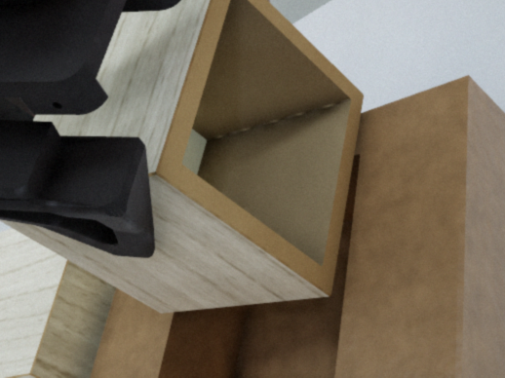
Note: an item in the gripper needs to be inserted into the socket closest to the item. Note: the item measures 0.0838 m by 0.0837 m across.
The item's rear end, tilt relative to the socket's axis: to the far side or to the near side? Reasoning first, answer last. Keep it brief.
If it were straight, the item would be seen about 53° from end-on
It's seen about 51° from end-on
Its rear end leans 53 - 51 = 2° to the near side, so its leading end points to the far side
So: near side
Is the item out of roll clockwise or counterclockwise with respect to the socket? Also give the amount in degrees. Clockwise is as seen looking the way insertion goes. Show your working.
Across its leading end, its midline runs from x=238, y=306 to x=281, y=117
Matched to the socket, that would run from x=243, y=305 to x=277, y=119
So it's rolled about 3° clockwise
So: clockwise, 3°
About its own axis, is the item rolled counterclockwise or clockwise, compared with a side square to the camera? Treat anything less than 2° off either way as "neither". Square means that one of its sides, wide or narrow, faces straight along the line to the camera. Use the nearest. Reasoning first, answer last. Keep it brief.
Across its leading end, its midline runs from x=238, y=306 to x=281, y=117
Square to the camera, that would run from x=197, y=292 to x=324, y=120
So it's rolled about 35° counterclockwise
So: counterclockwise
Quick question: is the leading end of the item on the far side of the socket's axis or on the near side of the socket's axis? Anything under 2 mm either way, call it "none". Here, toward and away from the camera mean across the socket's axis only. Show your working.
Leading end at x=261, y=205, socket at x=255, y=279
Gap along the axis ≈ 3.7 mm
Pushed straight in, it lands at x=267, y=209
Its miss has a component of 27.4 px to the far side
Scale that way ≈ 1.62 px/mm
Offset = 27.4 / 1.62 = 16.9 mm
So: far side
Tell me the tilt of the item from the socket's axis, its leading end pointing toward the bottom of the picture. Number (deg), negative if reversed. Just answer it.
1
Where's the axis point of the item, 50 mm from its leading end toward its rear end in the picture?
x=174, y=139
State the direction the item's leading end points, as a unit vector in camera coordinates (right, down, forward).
[0.64, 0.54, 0.55]
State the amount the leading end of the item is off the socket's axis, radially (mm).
29.9 mm
